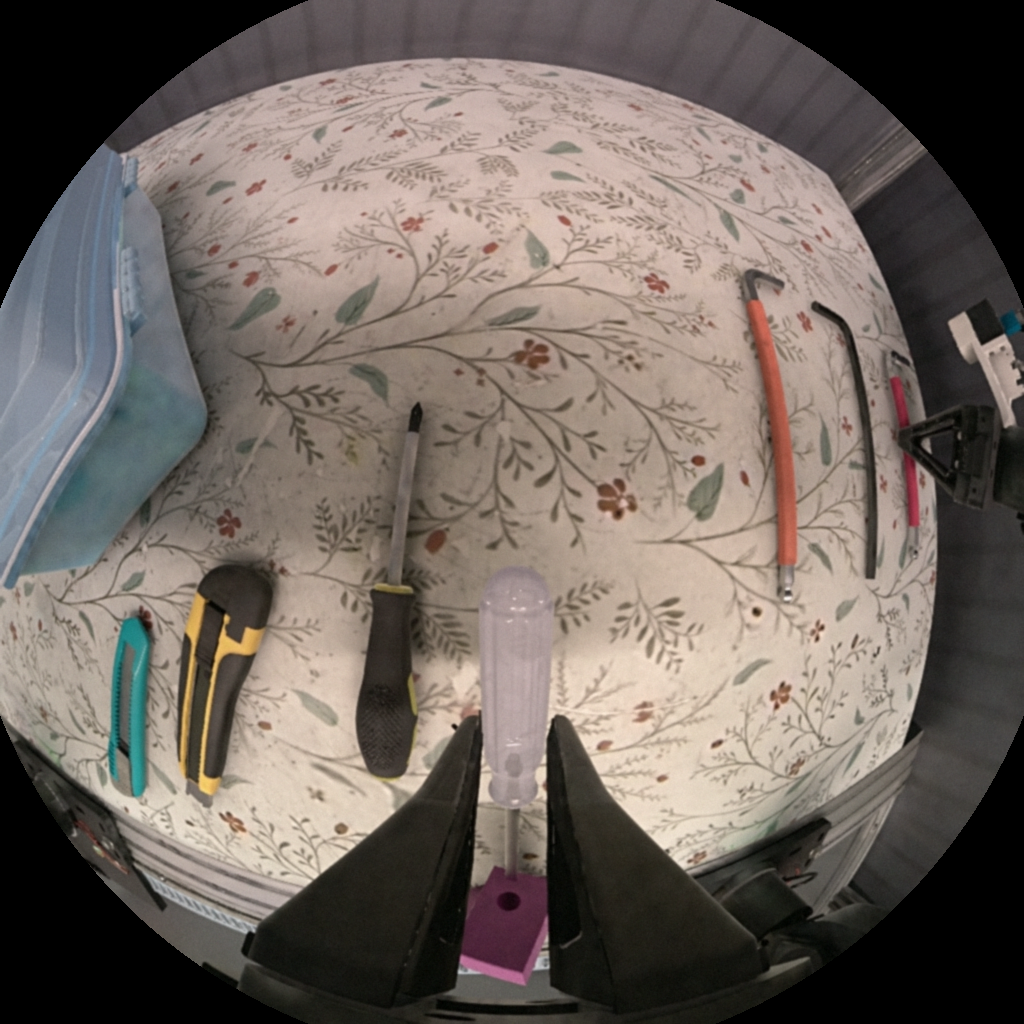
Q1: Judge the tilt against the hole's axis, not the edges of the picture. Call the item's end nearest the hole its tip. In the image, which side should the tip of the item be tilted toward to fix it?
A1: Right
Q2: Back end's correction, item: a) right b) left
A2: b
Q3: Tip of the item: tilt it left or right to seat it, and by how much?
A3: Right by 3°
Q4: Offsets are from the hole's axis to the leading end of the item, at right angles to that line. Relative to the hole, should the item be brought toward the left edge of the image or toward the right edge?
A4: It should be brought toward the left edge.
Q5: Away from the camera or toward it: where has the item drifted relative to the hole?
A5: Away from it
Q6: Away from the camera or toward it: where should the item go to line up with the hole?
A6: Toward it
